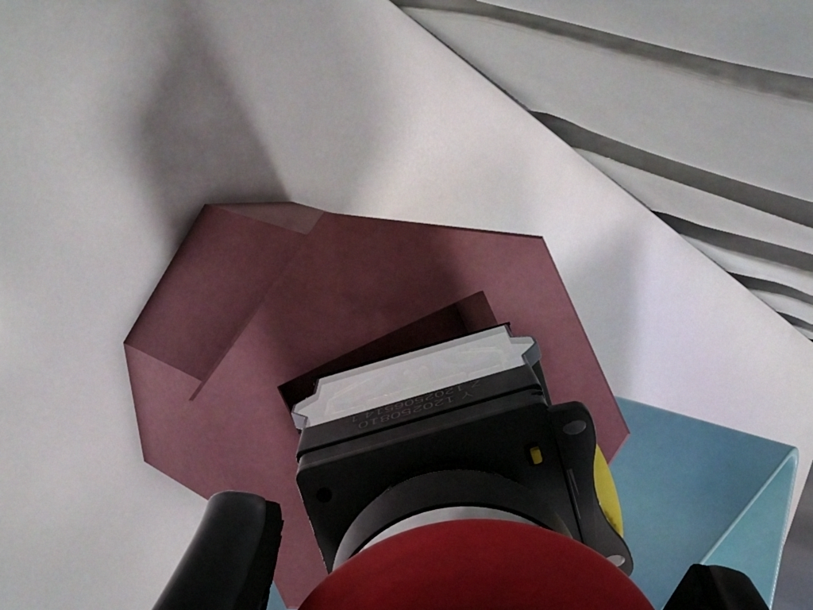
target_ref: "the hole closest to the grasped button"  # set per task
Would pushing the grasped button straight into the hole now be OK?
Not yet. Tilt the grasped button's tail end 8 degrees to the right and 14 degrees toward the top of the picture, pivoting on its leading end. Turn it 7 degrees anticlockwise, as seen from its tail end. Then push it straight in.
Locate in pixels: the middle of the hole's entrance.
(418, 418)
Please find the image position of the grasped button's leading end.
(433, 428)
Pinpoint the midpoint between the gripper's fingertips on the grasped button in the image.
(480, 581)
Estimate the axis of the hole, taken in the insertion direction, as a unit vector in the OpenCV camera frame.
[-0.16, 0.02, 0.99]
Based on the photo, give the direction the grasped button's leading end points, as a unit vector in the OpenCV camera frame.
[-0.02, -0.23, 0.97]
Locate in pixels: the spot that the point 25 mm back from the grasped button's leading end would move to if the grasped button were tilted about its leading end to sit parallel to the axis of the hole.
(467, 448)
